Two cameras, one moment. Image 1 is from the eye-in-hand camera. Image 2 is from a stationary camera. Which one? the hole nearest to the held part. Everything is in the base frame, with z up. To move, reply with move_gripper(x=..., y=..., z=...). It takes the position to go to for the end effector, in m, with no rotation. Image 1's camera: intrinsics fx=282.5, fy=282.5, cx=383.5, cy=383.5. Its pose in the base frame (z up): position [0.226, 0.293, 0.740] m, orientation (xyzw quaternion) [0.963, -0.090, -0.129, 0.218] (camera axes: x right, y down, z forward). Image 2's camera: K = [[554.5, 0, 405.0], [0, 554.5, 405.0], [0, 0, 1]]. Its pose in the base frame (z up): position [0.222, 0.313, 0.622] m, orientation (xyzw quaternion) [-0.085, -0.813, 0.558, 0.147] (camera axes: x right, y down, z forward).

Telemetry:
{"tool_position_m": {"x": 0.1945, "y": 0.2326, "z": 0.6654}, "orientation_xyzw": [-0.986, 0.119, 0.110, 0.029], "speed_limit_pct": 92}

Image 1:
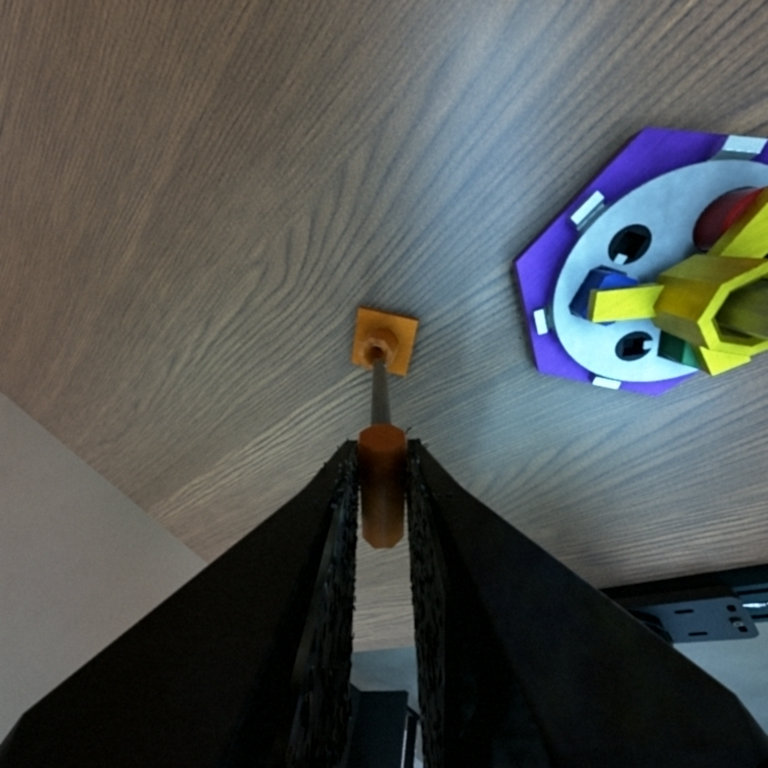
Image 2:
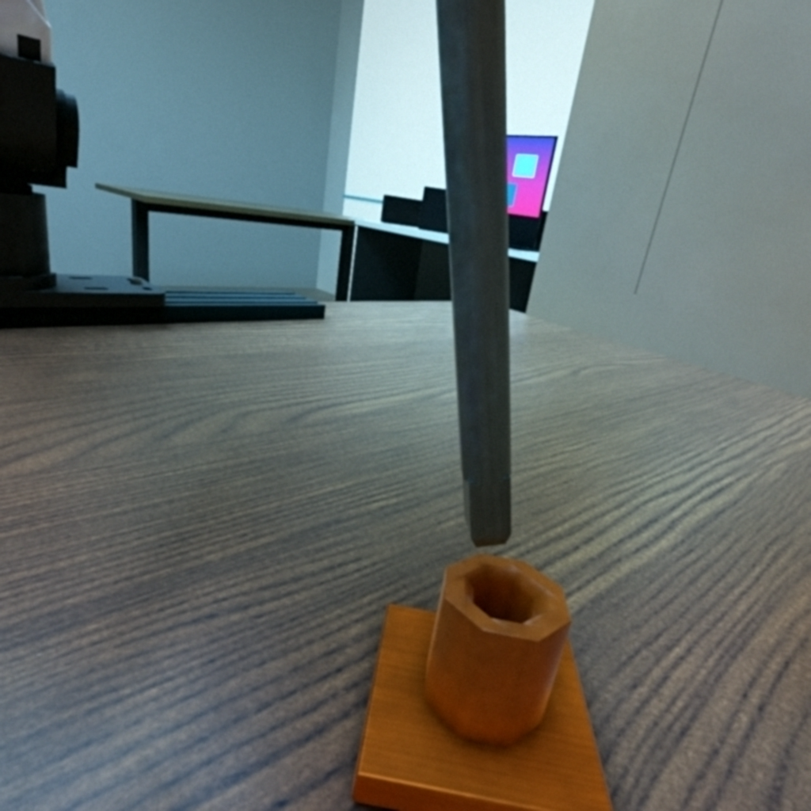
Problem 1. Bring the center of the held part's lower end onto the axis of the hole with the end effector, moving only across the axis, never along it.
move_gripper(x=0.1880, y=0.2340, z=0.6654)

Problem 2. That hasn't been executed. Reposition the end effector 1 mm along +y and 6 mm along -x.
move_gripper(x=0.1885, y=0.2336, z=0.6654)
